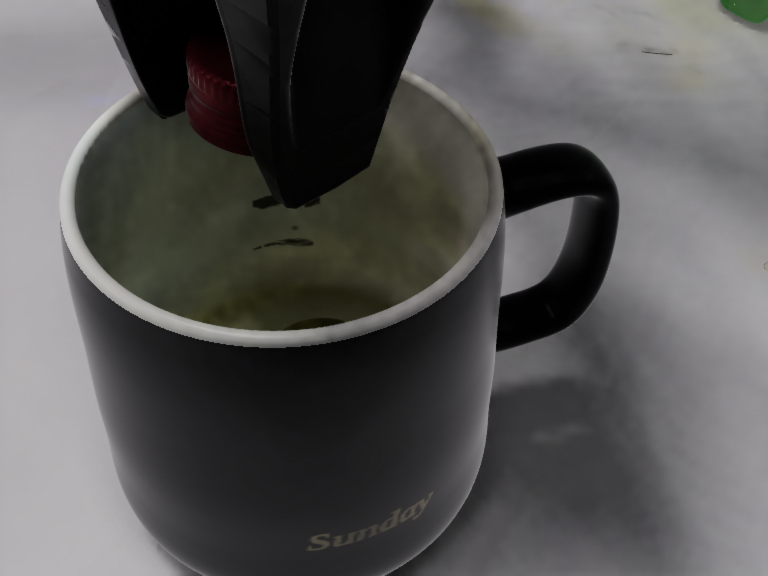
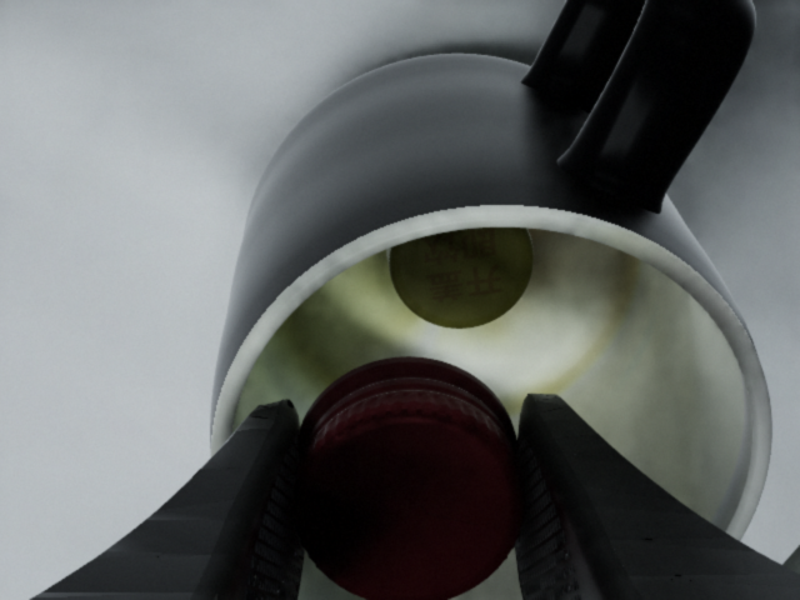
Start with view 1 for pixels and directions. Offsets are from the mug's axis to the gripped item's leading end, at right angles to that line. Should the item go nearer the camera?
Yes
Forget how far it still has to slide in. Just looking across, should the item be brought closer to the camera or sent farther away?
closer
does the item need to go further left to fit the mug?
no
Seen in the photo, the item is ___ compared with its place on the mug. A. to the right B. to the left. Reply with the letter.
B
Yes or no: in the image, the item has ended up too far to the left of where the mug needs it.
Yes
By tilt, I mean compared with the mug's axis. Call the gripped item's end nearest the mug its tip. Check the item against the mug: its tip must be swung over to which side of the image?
Right
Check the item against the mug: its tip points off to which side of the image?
Left
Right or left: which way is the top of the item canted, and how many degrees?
Right, 5 degrees
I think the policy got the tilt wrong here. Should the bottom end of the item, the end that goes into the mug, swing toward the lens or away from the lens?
away
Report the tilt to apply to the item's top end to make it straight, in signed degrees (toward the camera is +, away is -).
+3°
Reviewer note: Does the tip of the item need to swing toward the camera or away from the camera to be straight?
The tip needs to swing 3° away from the camera.
